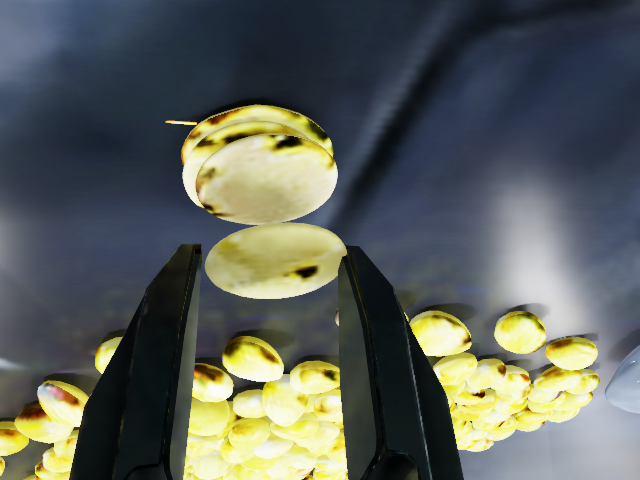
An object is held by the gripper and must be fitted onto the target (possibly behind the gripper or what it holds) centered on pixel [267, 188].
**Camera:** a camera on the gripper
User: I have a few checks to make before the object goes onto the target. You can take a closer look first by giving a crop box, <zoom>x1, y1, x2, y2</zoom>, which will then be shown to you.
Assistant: <zoom>120, 90, 370, 340</zoom>
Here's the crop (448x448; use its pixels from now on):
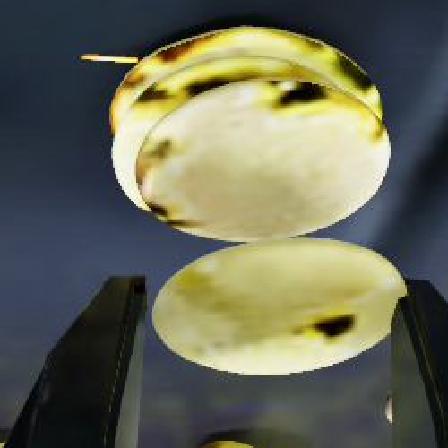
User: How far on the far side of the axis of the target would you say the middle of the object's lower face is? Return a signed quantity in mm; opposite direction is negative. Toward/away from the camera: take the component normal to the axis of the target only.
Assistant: 7
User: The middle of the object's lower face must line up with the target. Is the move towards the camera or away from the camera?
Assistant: Towards
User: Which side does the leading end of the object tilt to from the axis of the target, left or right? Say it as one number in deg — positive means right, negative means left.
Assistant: 1
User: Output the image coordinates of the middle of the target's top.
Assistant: (263, 176)
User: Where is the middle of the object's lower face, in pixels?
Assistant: (280, 299)
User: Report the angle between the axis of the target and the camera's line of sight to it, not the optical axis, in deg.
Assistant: 53 deg
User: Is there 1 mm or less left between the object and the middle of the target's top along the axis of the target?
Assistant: No
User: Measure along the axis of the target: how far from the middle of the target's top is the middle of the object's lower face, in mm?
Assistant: 15 mm
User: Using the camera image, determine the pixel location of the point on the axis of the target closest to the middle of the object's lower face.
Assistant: (274, 269)
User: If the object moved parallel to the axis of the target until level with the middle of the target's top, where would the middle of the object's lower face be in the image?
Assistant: (269, 208)
